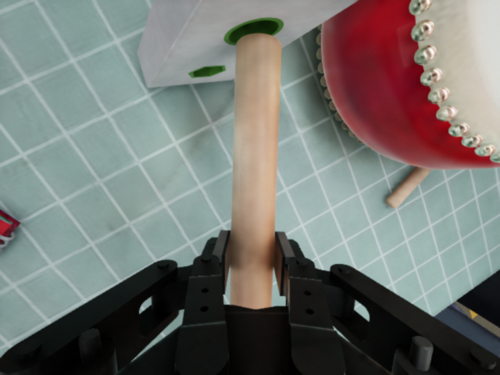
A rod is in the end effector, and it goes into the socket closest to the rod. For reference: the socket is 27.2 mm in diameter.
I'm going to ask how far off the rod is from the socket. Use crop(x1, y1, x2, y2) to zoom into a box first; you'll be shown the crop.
crop(160, 0, 410, 250)
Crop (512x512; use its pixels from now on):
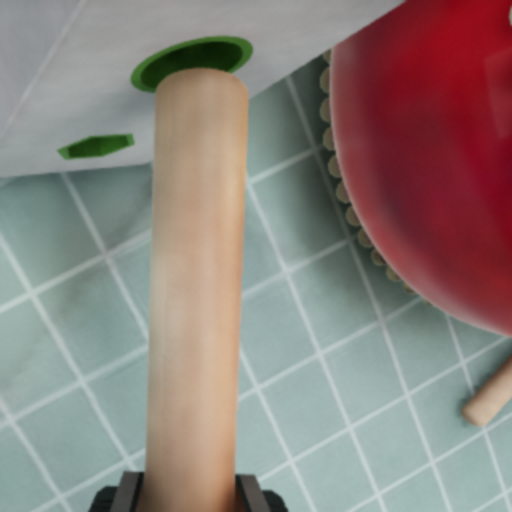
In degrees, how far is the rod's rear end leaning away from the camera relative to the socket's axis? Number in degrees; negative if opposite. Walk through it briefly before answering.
If it were straight, the rod would be seen about 73° from end-on
It's seen about 69° from end-on
Its rear end leans 73 - 69 = 4° towards the camera, so its leading end points away from the camera
Answer: -4
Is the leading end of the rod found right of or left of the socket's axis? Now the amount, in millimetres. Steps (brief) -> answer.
Leading end at (202, 84), socket at (191, 67)
Gap along the axis ≈ 4.1 mm
Pushed straight in, it lands at (199, 67)
Its miss has a component of 7.8 px right
Scale that way ≈ 3.86 px/mm
Offset = 7.8 / 3.86 = 2.0 mm
Answer: Right, 2.0 mm
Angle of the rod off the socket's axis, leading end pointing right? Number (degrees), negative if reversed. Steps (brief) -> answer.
Leading end at (202, 84)
50 mm back along its center line: (196, 277)
If it were straight, that would be at (235, 273)
The difference has a component of 39.1 px left
At about 3.5 px/mm, that's 39.1 / 3.5 = 11.2 mm
Its rear end leans asin(11.2 / 50) = 13° that way, so its leading end points right
Answer: 13
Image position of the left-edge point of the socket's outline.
(141, 81)
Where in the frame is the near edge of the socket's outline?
(186, 46)
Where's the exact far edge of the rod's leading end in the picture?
(204, 102)
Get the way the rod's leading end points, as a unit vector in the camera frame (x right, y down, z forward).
[0.03, -0.98, -0.18]
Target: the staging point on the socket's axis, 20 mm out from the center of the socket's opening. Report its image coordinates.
(206, 149)
